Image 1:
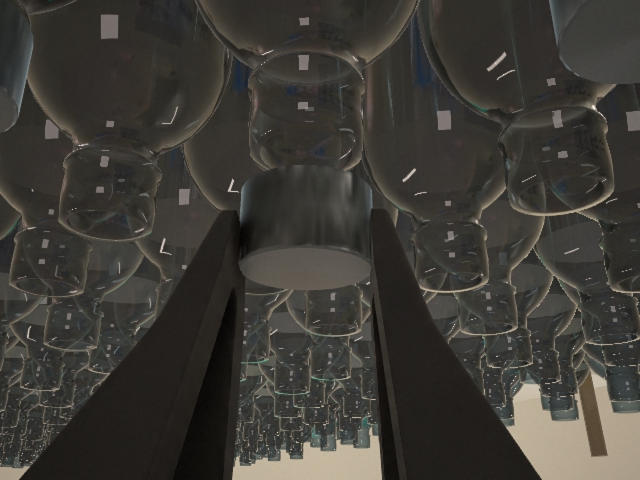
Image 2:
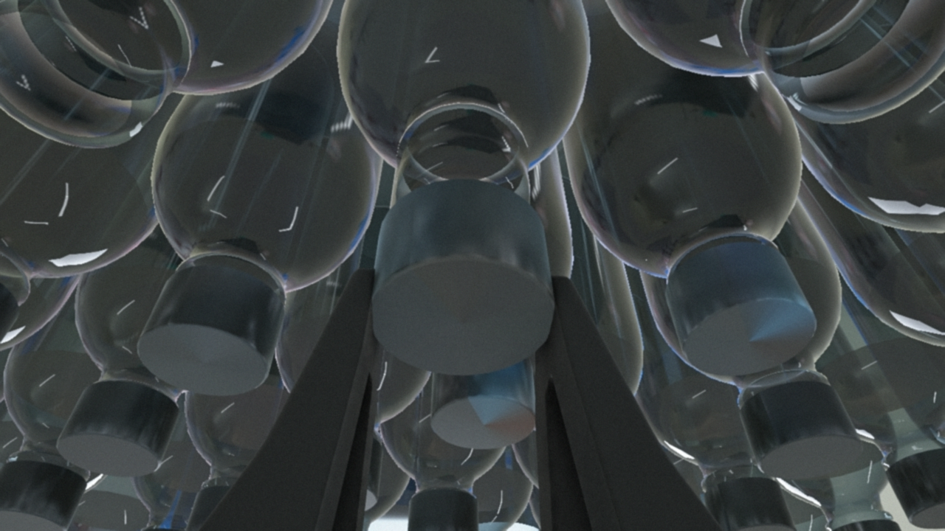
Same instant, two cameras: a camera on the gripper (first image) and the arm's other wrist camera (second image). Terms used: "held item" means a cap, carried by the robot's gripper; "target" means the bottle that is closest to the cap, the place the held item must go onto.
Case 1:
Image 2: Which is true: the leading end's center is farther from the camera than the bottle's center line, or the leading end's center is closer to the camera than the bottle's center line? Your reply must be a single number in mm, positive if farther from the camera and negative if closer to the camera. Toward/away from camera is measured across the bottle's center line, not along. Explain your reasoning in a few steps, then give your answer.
Image 2: leading end at (462, 245), bottle at (462, 217)
Image 1: leading end at (306, 195), bottle at (306, 154)
Let g be the gap along the axis, d the offset away from image 2's camera, and s the offset to the right in image 2
s ≈ 0.0 mm
In image 2 it looks 4.6 mm out along the axis: 0.66 g + 0.75 d = 4.6
In image 1 it looks 8.8 mm out along the axis: 0.87 g - 0.49 d + 0.06 s = 8.8
Solving: g = 9.1 mm, d = -1.9 mm
Answer: -1.9

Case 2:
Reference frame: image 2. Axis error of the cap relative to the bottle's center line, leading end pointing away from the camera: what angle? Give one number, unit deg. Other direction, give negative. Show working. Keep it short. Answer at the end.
If it were straight, the cap would be seen about 44° from end-on
It's seen about 43° from end-on
Its rear end leans 44 - 43 = 1° closer to the camera, so its leading end points farther from the camera
Answer: +1

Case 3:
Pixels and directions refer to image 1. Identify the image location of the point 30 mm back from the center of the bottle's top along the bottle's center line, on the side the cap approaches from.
(305, 286)

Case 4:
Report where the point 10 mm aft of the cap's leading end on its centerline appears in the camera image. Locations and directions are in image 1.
(306, 239)

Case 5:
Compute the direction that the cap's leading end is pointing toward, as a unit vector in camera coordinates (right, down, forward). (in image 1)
[0.00, -0.93, 0.37]

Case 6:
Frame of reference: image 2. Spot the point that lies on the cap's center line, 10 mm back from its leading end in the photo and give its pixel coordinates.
(462, 289)

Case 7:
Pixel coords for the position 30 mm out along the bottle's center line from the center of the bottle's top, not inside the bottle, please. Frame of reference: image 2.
(461, 353)

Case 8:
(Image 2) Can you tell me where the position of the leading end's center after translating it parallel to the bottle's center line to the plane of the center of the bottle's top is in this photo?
(462, 210)

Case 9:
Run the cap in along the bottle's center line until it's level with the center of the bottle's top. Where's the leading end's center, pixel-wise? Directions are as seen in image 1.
(307, 158)
